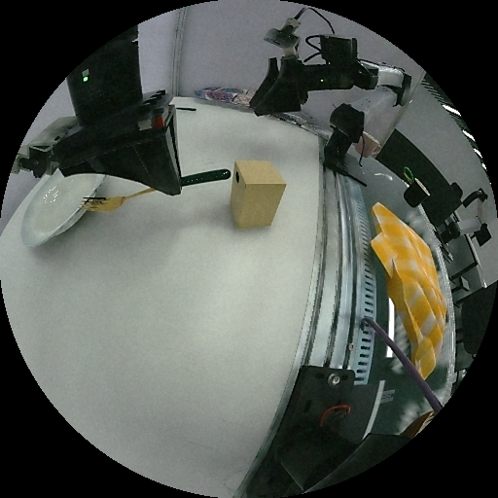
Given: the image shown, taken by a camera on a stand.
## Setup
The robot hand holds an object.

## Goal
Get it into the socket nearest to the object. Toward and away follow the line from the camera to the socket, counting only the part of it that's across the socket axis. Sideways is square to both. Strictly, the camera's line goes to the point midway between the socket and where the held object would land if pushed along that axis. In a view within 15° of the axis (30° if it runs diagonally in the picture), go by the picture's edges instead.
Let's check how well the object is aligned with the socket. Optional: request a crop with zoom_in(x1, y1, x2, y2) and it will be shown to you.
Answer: zoom_in(180, 130, 280, 230)
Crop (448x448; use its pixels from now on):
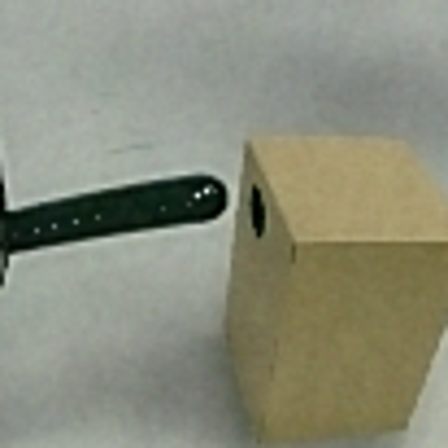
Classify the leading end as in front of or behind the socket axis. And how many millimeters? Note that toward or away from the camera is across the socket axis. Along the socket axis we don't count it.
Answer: Hard to tell from this view: somewhere between 10 mm in front and 9 mm behind. A closer look or another angle would help.
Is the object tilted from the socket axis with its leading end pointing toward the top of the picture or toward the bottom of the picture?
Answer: up
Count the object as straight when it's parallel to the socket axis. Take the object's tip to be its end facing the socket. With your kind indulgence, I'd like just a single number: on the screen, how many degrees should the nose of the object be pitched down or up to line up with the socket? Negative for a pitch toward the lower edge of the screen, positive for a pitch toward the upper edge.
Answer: -6°
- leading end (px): (228, 194)
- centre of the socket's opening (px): (257, 211)
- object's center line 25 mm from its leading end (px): (125, 209)
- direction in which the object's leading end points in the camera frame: [0.97, -0.18, 0.15]
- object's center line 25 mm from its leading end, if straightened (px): (124, 199)
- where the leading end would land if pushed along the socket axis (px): (260, 193)
